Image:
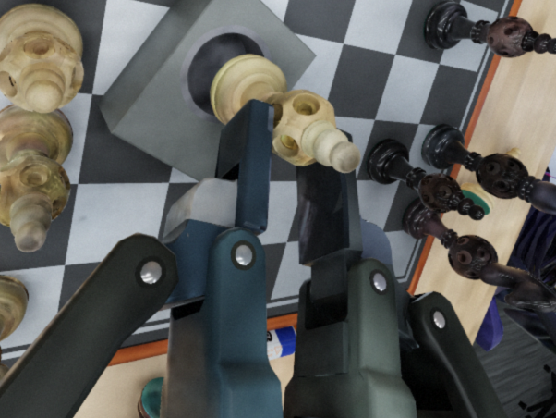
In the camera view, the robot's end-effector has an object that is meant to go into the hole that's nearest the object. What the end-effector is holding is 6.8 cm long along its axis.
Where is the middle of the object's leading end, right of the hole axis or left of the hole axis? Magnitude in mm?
right, 5.3 mm
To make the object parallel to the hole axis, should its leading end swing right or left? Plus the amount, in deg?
left, 3 degrees
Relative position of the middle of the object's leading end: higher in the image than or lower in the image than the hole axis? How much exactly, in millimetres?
lower, 6.1 mm
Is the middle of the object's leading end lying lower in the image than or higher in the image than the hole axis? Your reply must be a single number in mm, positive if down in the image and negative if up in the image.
6.1
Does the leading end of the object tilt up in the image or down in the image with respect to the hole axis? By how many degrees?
down, 3 degrees
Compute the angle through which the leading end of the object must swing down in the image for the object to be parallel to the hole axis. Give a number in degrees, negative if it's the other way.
-3
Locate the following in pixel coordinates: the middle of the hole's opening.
(228, 75)
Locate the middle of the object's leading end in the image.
(244, 91)
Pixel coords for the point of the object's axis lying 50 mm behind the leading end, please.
(315, 137)
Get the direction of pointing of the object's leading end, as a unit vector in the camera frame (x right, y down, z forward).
[-0.42, -0.27, 0.87]
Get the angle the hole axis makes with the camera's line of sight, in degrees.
29 degrees
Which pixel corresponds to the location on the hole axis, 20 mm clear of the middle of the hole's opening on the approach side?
(253, 91)
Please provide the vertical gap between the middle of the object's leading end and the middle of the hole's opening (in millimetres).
2.4 mm
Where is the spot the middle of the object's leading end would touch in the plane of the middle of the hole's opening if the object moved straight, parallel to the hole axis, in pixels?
(241, 89)
